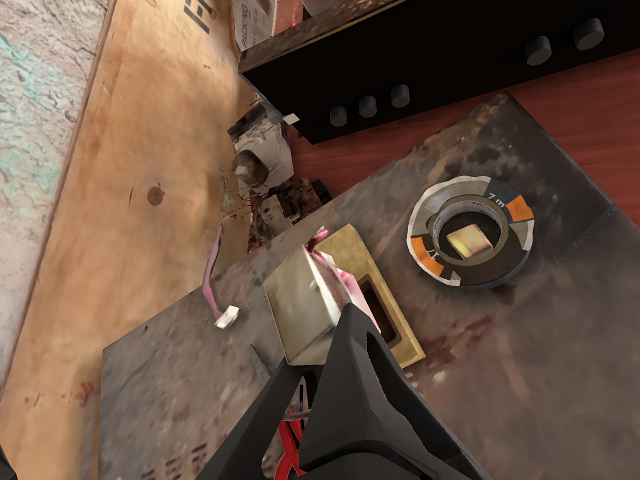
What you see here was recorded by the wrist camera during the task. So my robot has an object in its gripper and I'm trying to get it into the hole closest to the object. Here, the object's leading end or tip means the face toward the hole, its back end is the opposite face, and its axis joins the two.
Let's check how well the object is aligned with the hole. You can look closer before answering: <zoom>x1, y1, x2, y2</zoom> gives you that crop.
<zoom>280, 250, 430, 400</zoom>
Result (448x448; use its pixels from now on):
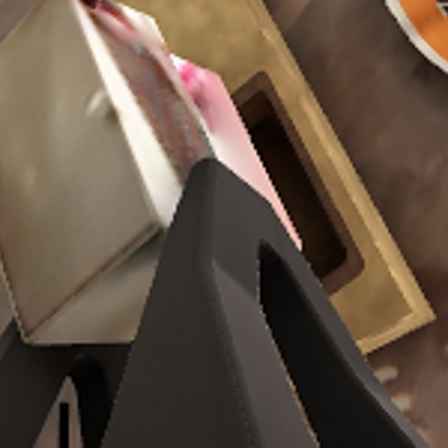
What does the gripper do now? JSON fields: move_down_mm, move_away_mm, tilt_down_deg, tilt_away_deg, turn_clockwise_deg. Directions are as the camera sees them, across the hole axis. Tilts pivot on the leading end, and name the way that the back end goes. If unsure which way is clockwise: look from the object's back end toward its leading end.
{"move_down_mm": -0.3, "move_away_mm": -0.4, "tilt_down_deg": -5, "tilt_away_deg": -6, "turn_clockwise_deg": 0}
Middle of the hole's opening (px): x=257, y=204
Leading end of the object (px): x=217, y=192
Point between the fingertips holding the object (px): x=156, y=231
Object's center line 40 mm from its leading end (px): x=76, y=172
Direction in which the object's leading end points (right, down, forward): [0.59, 0.24, 0.77]
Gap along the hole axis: 19 mm
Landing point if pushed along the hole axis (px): x=255, y=205
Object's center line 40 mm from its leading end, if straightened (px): x=107, y=156
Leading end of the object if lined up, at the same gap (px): x=219, y=191
